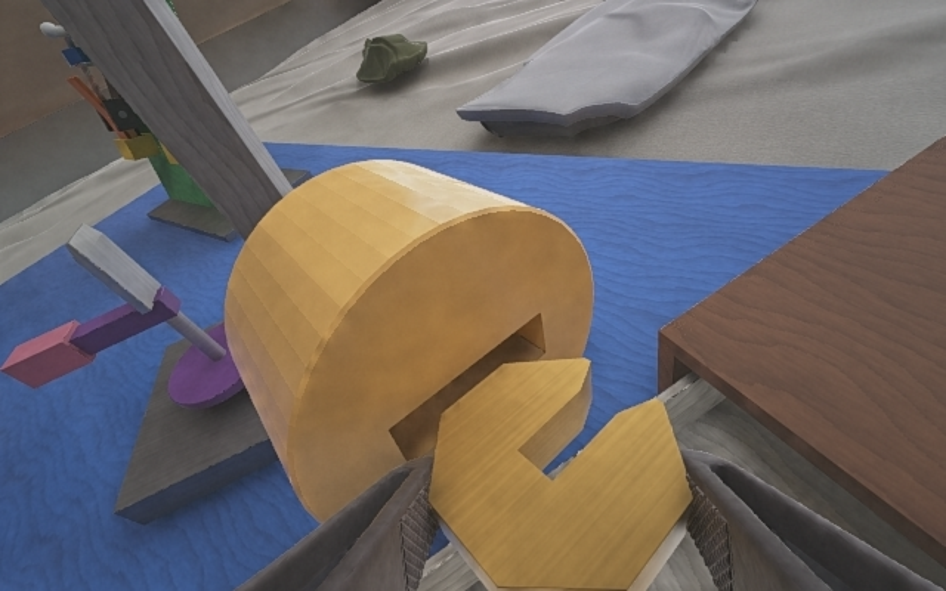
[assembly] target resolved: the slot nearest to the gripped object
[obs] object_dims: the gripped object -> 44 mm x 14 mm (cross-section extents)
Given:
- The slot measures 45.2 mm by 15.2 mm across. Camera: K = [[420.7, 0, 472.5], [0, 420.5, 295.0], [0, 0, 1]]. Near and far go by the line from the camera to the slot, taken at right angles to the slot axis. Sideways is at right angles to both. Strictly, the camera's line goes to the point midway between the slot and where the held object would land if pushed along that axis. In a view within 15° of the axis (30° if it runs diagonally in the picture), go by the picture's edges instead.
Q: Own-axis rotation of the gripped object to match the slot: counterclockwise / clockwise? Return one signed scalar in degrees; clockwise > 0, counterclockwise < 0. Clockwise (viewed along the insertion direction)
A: -2
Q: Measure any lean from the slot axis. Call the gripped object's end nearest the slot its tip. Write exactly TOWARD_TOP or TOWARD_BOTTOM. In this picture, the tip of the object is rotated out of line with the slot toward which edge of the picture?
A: TOWARD_BOTTOM
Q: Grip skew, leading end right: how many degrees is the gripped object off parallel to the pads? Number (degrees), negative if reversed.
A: -45
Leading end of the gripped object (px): [478, 406]
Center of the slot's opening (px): [477, 386]
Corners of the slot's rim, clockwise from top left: [387, 430], [540, 311], [546, 352], [409, 466]
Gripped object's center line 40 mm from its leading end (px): [636, 540]
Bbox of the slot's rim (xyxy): [387, 311, 546, 466]
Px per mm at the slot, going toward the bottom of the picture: 4.3
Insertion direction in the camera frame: [-0.62, -0.40, 0.67]
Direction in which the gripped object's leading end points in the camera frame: [-0.64, -0.37, 0.67]
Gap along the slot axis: 4.4 mm
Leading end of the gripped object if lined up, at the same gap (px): [489, 396]
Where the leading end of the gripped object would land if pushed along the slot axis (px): [467, 395]
